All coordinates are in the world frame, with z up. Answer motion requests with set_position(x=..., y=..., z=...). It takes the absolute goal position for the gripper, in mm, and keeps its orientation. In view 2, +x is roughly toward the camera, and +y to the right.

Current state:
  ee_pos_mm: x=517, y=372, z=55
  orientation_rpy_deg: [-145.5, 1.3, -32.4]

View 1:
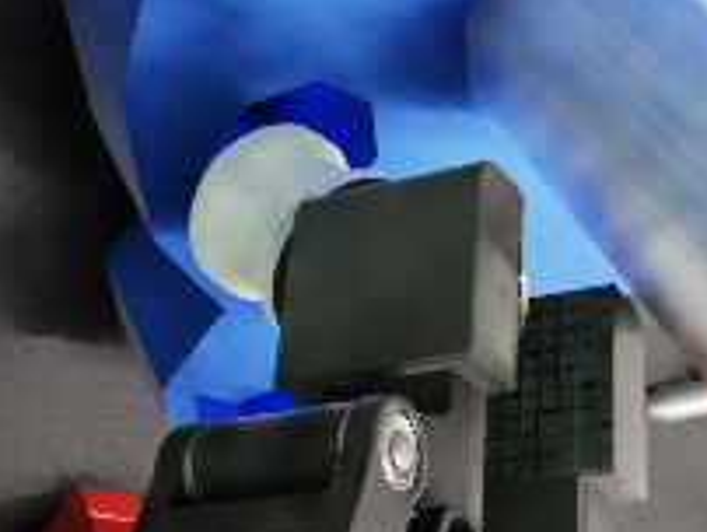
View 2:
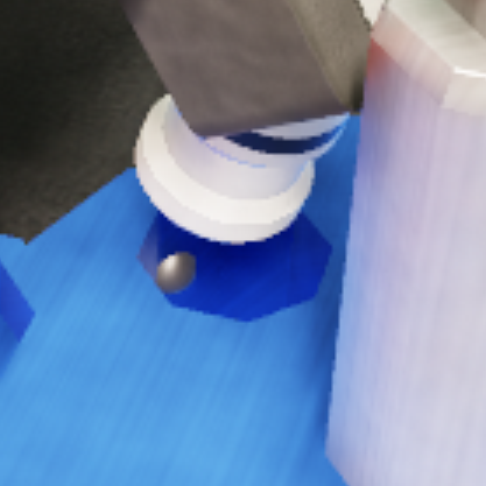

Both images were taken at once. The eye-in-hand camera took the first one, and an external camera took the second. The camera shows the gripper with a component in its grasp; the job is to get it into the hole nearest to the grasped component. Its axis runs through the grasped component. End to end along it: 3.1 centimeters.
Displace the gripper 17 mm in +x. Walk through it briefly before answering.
Now at x=517, y=372, z=55
Move by x=17, y=0, z=0
x: 517 + 17 = 534
y: 372 + 0 = 372
z: 55 + 0 = 55
Answer: set_position(x=534, y=372, z=55)
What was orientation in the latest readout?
[-145.5, 1.3, -32.4]
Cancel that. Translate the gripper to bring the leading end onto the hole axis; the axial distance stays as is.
set_position(x=523, y=374, z=55)
